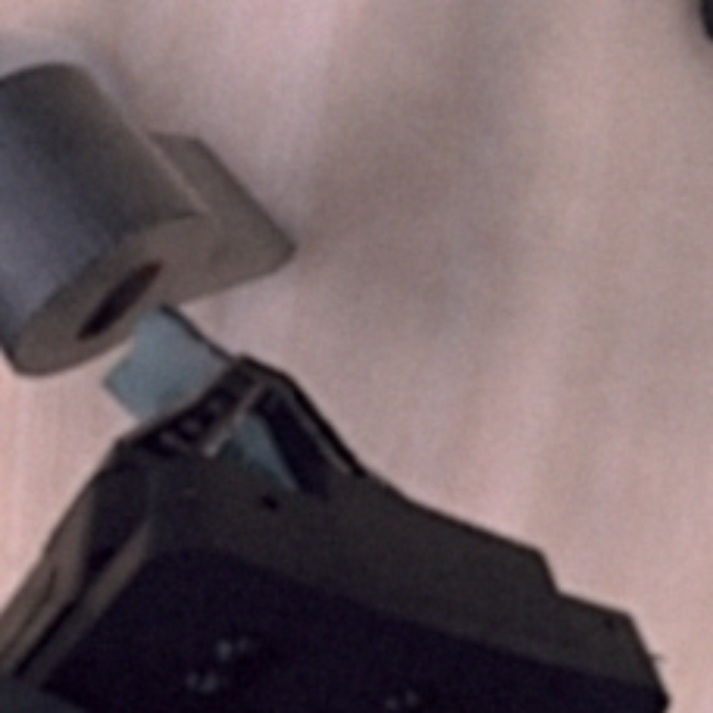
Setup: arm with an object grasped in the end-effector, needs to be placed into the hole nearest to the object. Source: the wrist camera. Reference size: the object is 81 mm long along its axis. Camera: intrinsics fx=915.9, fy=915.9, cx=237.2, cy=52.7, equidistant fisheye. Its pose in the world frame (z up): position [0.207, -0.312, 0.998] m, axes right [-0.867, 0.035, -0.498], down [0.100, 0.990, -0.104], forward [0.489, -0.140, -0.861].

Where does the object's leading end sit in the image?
(134, 344)

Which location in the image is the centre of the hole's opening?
(119, 302)

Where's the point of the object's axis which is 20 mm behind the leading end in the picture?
(202, 405)

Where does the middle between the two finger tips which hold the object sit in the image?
(222, 421)

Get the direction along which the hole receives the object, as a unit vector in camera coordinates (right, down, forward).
[-0.62, -0.65, 0.44]

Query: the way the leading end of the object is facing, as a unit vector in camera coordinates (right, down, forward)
[-0.74, -0.54, 0.40]

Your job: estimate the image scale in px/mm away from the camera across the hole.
1.5

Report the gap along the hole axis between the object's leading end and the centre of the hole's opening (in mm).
9.7

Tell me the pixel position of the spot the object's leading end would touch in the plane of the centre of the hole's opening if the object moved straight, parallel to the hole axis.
(108, 310)

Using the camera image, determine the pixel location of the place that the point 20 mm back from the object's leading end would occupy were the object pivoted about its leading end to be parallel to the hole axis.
(191, 416)

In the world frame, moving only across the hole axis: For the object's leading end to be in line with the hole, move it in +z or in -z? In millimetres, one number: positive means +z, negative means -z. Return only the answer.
-1.7

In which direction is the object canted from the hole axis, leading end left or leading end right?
Left

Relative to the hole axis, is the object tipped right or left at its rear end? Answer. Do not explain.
Right

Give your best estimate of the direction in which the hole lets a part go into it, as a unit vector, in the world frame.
[0.69, -0.73, 0.00]

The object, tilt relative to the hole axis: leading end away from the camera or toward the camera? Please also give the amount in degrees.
1 degree away

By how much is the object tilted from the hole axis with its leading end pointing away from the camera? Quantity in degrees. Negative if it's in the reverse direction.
1

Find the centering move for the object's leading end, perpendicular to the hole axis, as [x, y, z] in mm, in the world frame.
[-1.8, -1.7, -1.7]

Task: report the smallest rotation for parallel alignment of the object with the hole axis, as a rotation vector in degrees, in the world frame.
[3, 3, -8]
